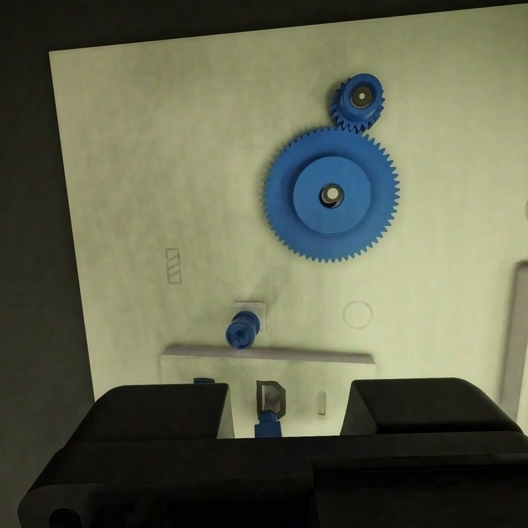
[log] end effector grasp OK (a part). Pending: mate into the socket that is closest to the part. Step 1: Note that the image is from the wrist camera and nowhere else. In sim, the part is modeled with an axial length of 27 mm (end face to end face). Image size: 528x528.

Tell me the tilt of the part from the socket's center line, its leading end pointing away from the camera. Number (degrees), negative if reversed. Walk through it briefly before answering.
If it were straight, the part would be seen about 39° from end-on
It's seen about 45° from end-on
Its rear end leans 45 - 39 = 6° farther from the camera, so its leading end points closer to the camera
Answer: -6

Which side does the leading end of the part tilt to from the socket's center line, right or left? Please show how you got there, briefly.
Leading end at (269, 422)
10 mm back along its center line: (270, 439)
If it were straight, that would be at (267, 437)
The difference has a component of 3.5 px right
At about 2.09 px/mm, that's 3.5 / 2.09 = 1.7 mm
Its rear end leans asin(1.7 / 10) = 10° that way, so its leading end points left
Answer: left

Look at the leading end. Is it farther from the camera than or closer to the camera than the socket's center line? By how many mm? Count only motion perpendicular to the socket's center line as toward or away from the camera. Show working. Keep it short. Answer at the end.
Leading end at (269, 422), socket at (271, 401)
Gap along the axis ≈ 9.4 mm
Pushed straight in, it lands at (271, 410)
Its miss has a component of 9.1 px farther from the camera
Scale that way ≈ 1.64 px/mm
Offset = 9.1 / 1.64 = 5.5 mm
Answer: farther, 5.5 mm
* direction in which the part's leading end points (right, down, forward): [-0.03, -0.29, 0.96]
